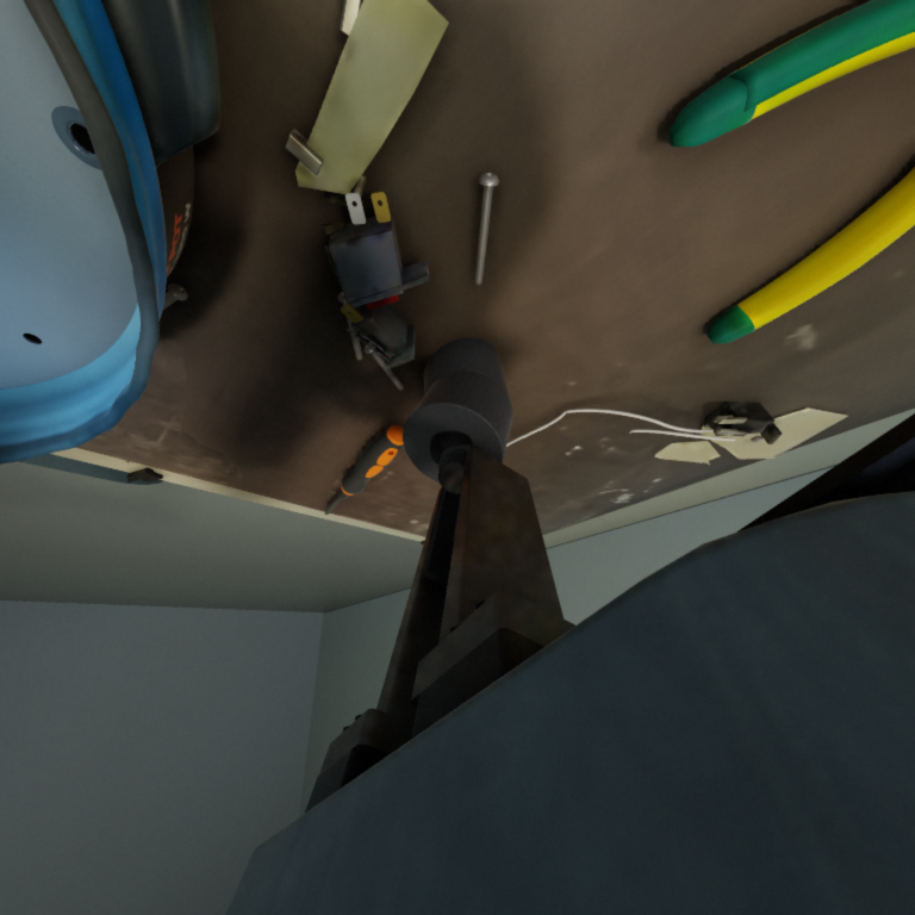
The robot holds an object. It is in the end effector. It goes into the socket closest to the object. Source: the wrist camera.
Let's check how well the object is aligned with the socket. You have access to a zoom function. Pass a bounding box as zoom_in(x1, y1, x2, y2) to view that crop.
zoom_in(380, 410, 500, 530)
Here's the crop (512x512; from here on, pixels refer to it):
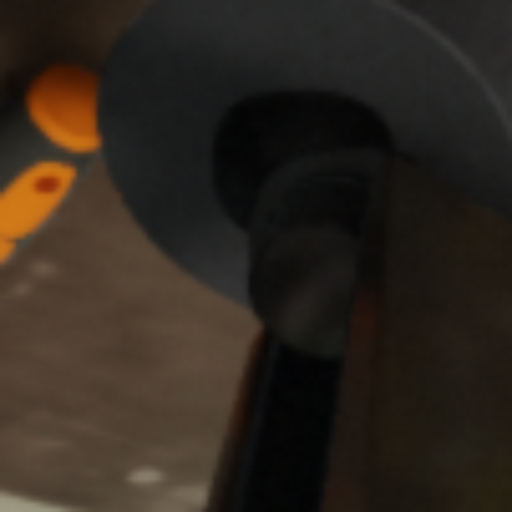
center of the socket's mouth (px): (301, 170)
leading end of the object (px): (342, 234)
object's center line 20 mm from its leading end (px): (311, 322)
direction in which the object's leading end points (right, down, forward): [0.16, -0.40, 0.90]
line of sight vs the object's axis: 27 deg

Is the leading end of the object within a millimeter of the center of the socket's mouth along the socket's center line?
no
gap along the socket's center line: 8.0 mm
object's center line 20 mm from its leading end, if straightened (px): (290, 363)
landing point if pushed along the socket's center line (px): (360, 190)

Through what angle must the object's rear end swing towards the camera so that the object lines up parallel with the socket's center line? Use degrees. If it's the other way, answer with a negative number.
-17

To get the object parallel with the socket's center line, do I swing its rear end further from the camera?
yes
